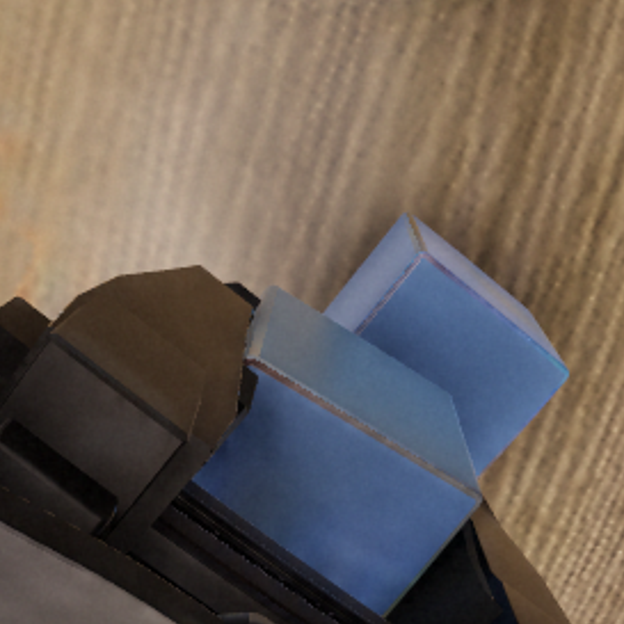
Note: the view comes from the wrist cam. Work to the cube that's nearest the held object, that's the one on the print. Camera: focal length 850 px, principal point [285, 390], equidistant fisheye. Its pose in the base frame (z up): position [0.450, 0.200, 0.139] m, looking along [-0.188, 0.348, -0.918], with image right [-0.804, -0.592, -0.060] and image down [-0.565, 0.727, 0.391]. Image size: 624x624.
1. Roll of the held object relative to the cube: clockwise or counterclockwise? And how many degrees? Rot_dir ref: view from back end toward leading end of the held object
counterclockwise, 5°
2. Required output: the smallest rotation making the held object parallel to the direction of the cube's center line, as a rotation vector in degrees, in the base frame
[-2, -1, 0]
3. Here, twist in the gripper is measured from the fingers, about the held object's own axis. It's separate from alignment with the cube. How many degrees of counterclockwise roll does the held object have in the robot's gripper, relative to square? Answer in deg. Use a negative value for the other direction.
7
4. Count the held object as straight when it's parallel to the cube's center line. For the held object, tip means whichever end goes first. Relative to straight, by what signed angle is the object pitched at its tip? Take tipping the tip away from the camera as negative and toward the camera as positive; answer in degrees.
-2°
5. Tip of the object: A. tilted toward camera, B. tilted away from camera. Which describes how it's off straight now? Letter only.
B
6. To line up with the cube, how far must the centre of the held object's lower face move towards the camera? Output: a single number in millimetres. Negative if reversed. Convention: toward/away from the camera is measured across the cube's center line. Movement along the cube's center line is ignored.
0
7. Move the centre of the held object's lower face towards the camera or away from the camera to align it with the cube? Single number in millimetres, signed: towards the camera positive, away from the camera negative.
0
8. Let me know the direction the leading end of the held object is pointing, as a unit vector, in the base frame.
[-0.02, 0.03, -1.00]
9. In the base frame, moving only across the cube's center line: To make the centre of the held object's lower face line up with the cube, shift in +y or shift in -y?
-y
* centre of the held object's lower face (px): [302, 423]
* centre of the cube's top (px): [433, 395]
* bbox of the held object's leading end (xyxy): [158, 277, 454, 550]
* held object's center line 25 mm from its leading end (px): [293, 512]
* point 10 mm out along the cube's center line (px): [441, 425]
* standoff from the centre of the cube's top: 5 mm
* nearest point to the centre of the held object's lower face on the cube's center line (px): [437, 409]
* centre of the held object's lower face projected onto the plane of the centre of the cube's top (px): [304, 407]
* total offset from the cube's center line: 18 mm
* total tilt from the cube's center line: 2°
